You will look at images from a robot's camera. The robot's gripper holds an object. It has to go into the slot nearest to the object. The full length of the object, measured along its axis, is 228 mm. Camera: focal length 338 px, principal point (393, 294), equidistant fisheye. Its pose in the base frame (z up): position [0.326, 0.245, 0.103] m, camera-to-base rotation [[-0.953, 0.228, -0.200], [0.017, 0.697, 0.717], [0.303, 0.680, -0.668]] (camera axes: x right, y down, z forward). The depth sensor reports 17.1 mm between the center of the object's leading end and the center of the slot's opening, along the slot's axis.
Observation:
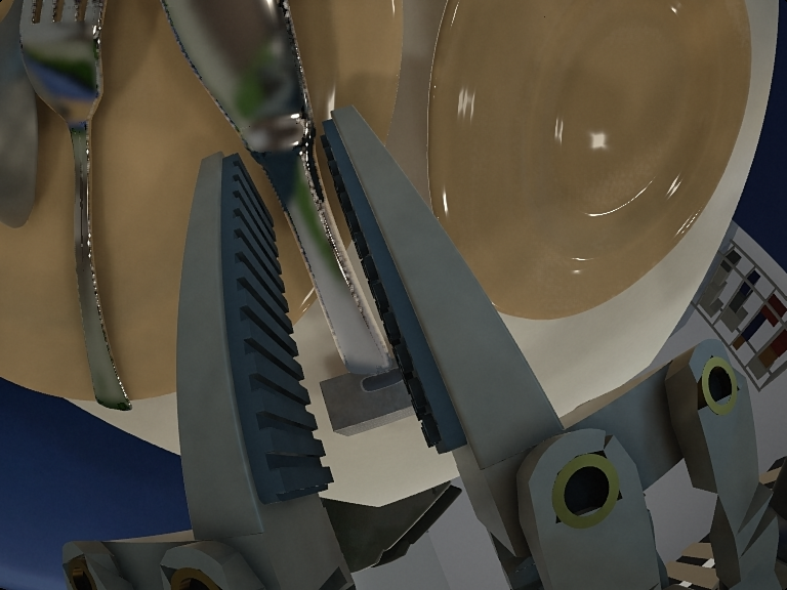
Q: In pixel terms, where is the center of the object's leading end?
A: (371, 370)

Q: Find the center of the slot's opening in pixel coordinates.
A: (383, 380)

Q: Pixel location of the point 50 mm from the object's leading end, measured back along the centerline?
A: (347, 313)

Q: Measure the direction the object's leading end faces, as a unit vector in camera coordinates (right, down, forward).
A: [0.09, 0.55, 0.83]

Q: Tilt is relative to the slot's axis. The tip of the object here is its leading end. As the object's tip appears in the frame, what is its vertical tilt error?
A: Tip tilted down

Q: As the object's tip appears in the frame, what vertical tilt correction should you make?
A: Tip tilted up

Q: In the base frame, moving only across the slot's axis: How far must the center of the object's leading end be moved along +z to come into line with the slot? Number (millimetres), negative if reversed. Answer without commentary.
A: 1.5

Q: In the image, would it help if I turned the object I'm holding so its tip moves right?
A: No

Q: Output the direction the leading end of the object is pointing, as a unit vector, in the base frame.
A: [-0.13, 0.98, -0.15]

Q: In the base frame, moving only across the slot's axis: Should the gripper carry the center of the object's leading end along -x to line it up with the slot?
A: yes
